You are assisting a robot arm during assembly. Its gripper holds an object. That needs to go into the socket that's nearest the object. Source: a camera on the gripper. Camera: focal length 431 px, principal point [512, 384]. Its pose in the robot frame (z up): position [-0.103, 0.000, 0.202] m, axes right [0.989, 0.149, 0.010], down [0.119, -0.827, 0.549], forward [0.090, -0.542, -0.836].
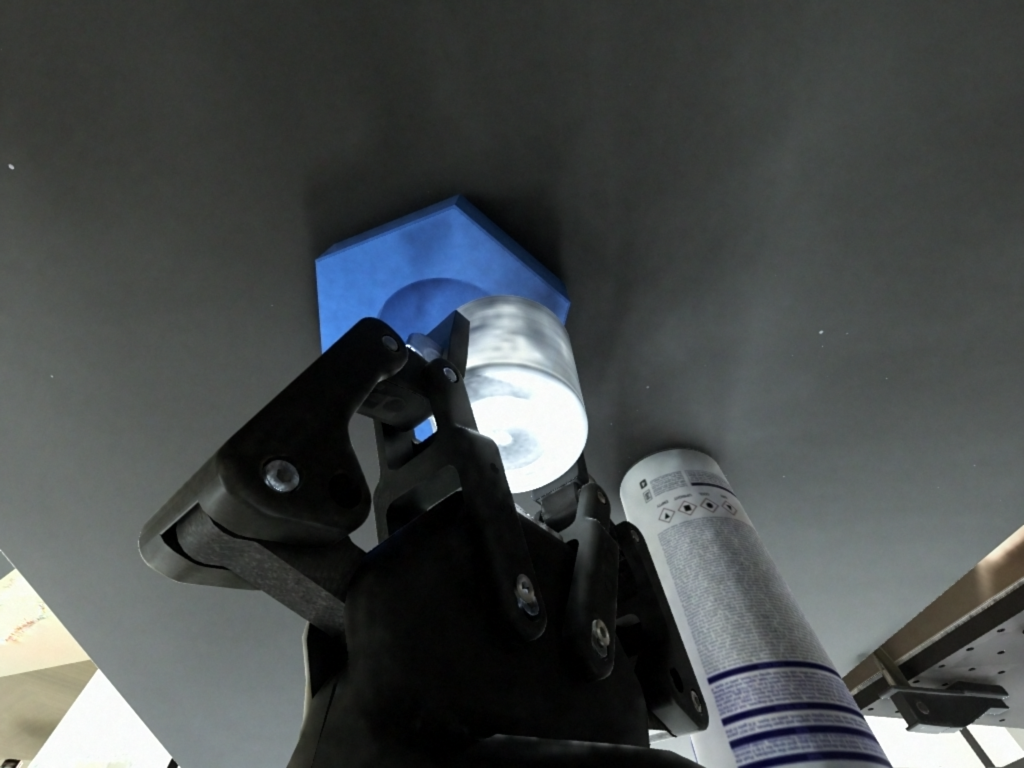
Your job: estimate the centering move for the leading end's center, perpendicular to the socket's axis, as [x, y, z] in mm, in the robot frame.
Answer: [-24.8, 0.8, 0.0]
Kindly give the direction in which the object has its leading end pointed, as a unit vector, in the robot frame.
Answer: [-0.01, 0.05, -1.00]
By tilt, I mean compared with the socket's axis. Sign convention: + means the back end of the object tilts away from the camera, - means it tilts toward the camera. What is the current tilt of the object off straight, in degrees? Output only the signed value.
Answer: +3
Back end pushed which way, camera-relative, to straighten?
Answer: Toward the camera.
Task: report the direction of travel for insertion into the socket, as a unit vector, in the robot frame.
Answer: [0.00, 0.00, -1.00]
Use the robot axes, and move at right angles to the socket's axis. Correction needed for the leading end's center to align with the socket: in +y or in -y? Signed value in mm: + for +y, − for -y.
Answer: 0.8
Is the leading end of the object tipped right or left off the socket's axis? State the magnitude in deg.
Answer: Left, 1°
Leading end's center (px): [497, 358]
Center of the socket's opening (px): [440, 346]
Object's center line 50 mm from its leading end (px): [495, 438]
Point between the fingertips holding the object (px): [502, 374]
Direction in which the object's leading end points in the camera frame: [-0.01, -0.59, 0.80]
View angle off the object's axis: 33°
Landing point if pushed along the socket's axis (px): [497, 355]
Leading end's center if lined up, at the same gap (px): [439, 349]
